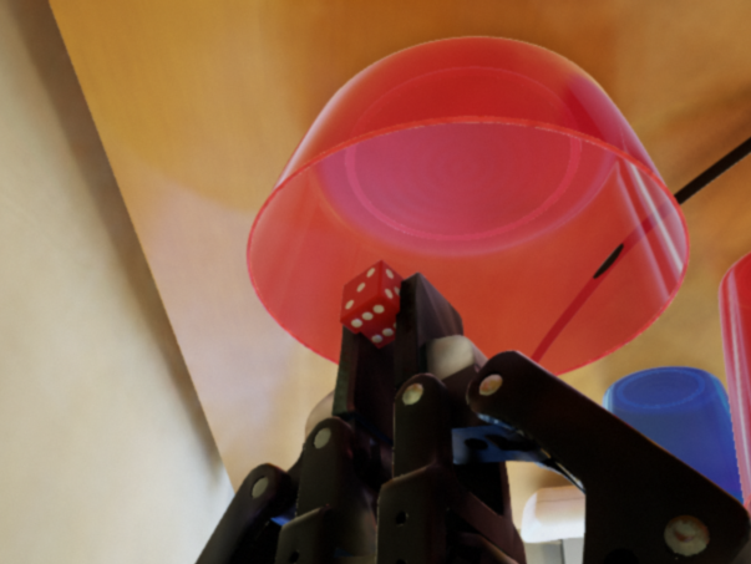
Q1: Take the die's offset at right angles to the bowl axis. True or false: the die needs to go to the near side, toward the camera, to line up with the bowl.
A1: False
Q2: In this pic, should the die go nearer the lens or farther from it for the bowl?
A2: Farther
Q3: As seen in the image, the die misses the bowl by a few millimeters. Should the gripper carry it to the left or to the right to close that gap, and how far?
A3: To the right, 22.0 mm
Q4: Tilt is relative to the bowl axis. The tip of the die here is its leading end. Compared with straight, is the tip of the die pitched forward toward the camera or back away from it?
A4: The tip is pitched back away from the camera.
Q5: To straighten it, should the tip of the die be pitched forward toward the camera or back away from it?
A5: The tip should be pitched forward toward the camera.
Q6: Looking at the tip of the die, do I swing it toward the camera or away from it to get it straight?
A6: Toward
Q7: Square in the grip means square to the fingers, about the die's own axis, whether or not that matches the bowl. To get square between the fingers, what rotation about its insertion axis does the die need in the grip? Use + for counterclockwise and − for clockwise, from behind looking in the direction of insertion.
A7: -4.5°
